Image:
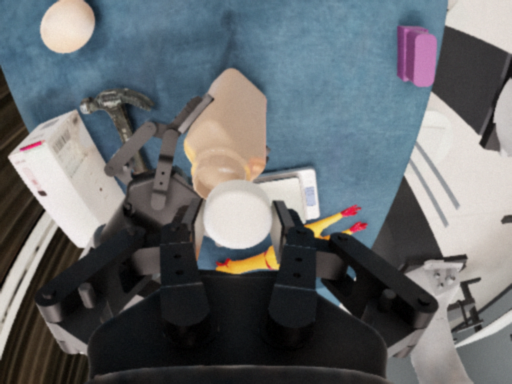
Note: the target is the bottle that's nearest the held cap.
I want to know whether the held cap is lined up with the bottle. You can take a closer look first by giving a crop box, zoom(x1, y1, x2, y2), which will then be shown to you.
zoom(170, 130, 310, 270)
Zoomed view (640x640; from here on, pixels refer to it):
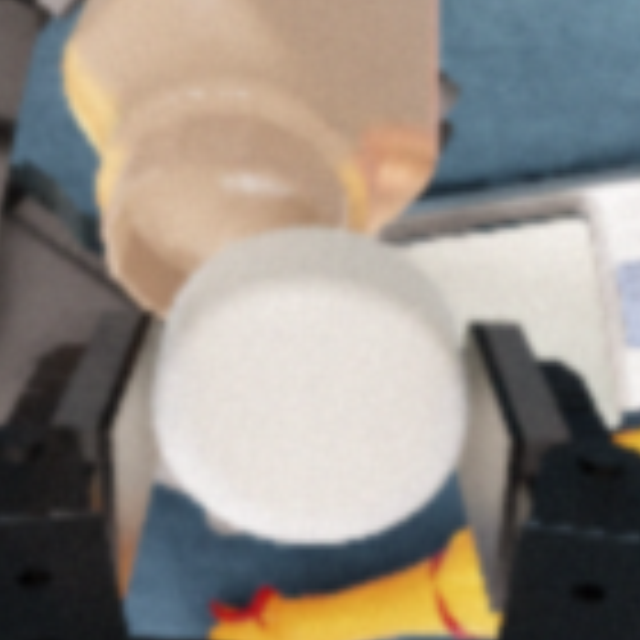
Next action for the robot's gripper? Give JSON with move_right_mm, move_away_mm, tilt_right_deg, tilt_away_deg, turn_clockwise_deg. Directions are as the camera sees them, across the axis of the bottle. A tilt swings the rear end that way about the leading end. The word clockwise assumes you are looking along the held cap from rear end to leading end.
{"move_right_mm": -14.7, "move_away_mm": -2.6, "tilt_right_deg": -2, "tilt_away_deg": 16, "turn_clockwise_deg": 0}
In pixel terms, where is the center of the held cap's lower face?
[311, 360]
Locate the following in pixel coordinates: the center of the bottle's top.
[221, 253]
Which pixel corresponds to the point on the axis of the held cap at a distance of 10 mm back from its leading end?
[310, 401]
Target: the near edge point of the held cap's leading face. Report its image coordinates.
[335, 225]
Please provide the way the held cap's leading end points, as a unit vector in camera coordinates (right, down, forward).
[-0.04, -0.48, 0.88]
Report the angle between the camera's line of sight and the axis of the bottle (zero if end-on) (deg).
43
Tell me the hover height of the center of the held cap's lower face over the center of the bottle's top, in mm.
15.4
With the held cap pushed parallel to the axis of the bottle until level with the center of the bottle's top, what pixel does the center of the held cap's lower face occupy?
[320, 282]
